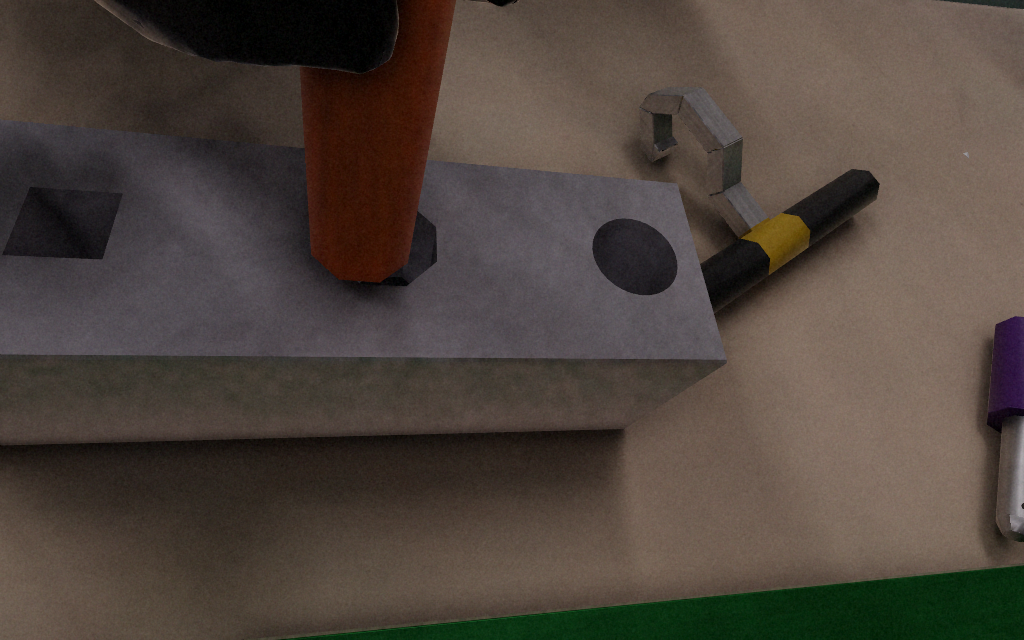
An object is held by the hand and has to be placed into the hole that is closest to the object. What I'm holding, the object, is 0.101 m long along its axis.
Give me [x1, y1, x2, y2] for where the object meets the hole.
[140, 0, 550, 410]
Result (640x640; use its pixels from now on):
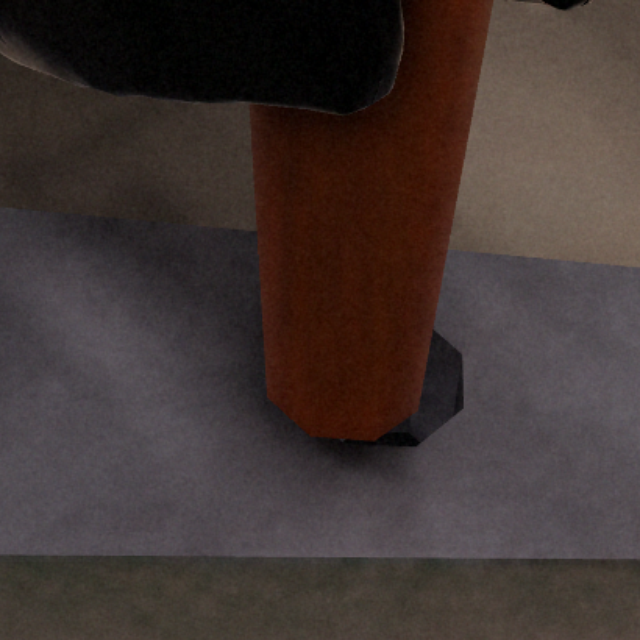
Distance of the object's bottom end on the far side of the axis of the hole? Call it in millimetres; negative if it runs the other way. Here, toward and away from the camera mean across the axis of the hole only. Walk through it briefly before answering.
Leading end at [345, 382], hole at [382, 376]
Gap along the axis ≈ 2.8 mm
Pushed straight in, it lands at [346, 397]
Its miss has a component of 21.4 px toward the camera
Scale that way ≈ 7.61 px/mm
Offset = 21.4 / 7.61 = 2.8 mm
=> -2.8
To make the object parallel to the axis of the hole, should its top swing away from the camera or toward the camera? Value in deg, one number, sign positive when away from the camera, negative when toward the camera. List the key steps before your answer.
Leading end at [345, 382]
20 mm back along its center line: [355, 234]
If it were straight, that would be at [337, 247]
The difference has a component of 15.6 px away from the camera
At about 8.96 px/mm, that's 15.6 / 8.96 = 1.7 mm
Its top leans asin(1.7 / 20) = 5° that way, so its leading end points toward the camera
=> -5
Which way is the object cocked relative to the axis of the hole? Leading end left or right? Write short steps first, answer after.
Leading end at [345, 382]
20 mm back along its center line: [355, 234]
If it were straight, that would be at [337, 247]
The difference has a component of 17.6 px right
At about 12.26 px/mm, that's 17.6 / 12.26 = 1.4 mm
Its top leans asin(1.4 / 20) = 4° that way, so its leading end points left
=> left
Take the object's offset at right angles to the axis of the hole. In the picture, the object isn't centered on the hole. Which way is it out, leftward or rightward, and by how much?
Leftward, 3.9 mm
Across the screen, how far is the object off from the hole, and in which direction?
3.9 mm to the left
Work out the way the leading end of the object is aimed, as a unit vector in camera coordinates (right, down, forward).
[-0.27, 0.52, 0.81]
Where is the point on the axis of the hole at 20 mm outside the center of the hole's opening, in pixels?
[384, 248]
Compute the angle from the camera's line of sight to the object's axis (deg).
39°
